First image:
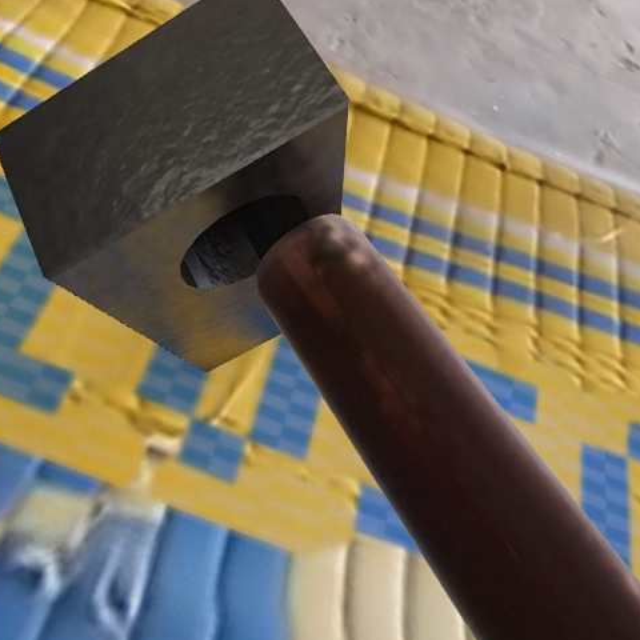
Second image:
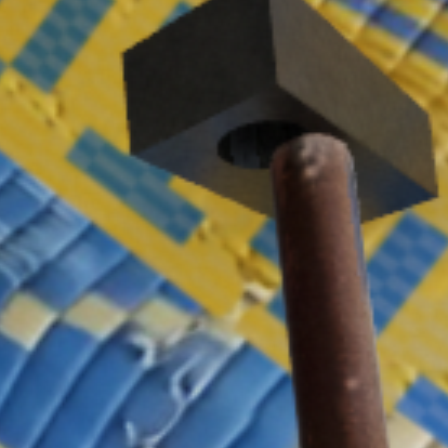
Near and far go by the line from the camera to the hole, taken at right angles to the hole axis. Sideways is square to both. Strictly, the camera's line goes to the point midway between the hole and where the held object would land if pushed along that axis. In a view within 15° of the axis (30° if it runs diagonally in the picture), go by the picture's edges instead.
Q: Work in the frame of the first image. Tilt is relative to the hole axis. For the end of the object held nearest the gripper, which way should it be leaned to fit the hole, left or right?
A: left
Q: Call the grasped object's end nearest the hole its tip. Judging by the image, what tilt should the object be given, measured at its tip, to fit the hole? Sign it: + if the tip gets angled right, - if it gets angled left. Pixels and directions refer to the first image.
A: 4.2°
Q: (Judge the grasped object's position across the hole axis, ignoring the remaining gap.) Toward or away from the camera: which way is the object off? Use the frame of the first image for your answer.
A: Away from the camera
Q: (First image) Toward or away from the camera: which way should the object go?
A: Toward the camera
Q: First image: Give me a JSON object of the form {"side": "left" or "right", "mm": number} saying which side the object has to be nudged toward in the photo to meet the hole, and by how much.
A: {"side": "left", "mm": 8}
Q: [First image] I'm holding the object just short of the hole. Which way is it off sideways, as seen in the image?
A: Right.
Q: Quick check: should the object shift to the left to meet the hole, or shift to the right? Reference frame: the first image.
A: It should shift to the left.
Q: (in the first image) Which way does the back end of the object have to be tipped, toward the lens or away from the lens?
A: Away from the lens
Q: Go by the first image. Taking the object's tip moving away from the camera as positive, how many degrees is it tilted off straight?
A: 4.3°
